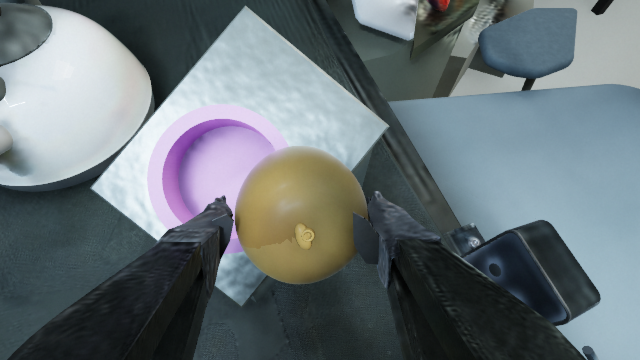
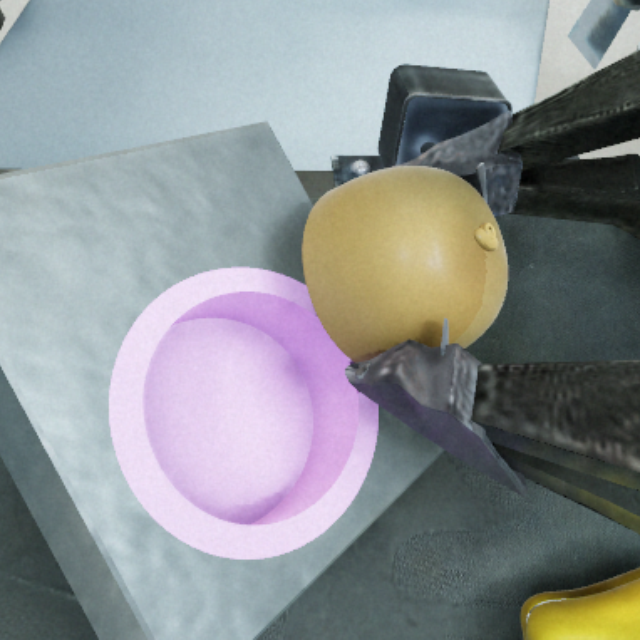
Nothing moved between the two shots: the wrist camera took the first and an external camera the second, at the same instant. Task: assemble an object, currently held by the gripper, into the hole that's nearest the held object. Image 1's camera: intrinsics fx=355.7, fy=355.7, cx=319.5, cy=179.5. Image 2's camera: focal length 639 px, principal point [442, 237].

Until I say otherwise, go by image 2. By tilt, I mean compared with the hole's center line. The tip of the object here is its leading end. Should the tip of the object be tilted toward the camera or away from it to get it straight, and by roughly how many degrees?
Away from the camera, 8°
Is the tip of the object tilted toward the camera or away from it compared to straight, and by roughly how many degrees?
Toward the camera, 8°
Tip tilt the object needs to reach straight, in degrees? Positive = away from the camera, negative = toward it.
+8°
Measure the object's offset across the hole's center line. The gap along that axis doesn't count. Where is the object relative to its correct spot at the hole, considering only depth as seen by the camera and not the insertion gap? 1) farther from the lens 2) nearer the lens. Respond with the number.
1
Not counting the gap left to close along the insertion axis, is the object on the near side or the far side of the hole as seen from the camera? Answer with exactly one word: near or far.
far
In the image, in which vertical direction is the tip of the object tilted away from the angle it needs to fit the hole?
Up
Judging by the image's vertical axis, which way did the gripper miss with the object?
Up
